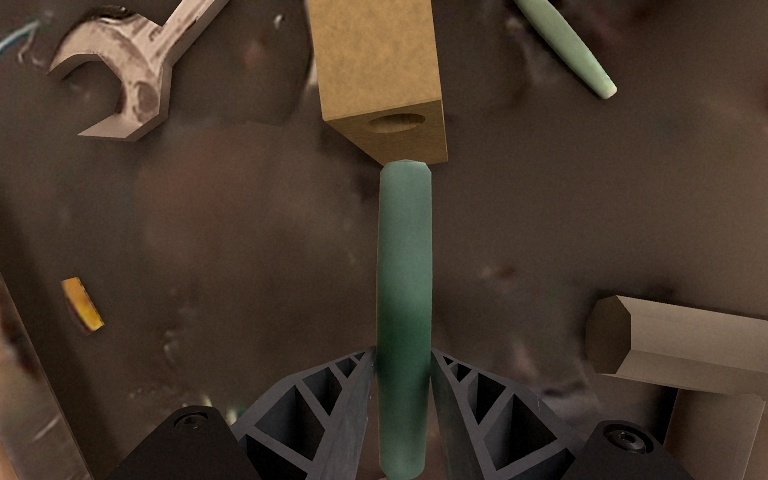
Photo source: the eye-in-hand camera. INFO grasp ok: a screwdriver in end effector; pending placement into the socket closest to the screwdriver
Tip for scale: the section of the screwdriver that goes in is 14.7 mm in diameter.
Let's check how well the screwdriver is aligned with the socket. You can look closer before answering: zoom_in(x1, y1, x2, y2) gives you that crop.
zoom_in(240, 20, 580, 360)
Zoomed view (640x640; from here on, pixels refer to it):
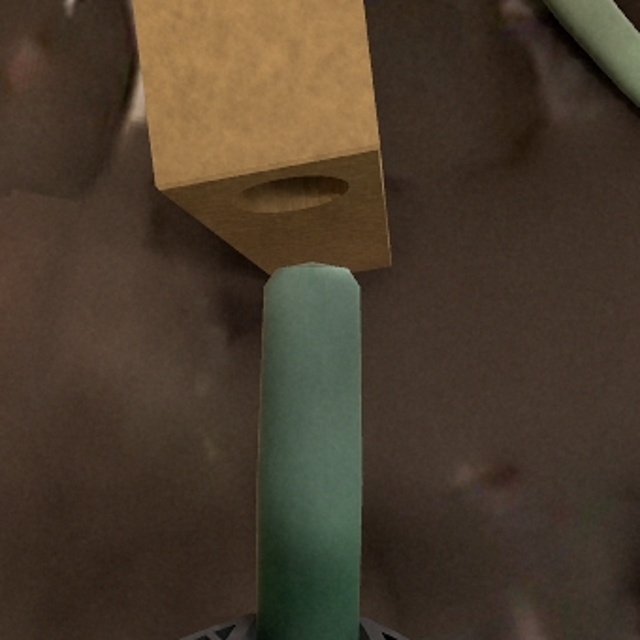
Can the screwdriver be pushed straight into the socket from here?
No. Swing the screwdriver's rear end 8° right and 6° towards the camera, pivoting on its leading end. Move the screwdriver 2.0 mm left and 1.6 mm towards the camera. Then guide it straight in.
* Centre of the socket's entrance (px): (290, 195)
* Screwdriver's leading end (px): (312, 262)
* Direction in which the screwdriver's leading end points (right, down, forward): [0.01, -0.99, -0.14]
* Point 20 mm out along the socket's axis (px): (307, 334)
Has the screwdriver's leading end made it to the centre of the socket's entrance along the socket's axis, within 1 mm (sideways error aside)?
No
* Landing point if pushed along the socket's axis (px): (304, 196)
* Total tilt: 10°
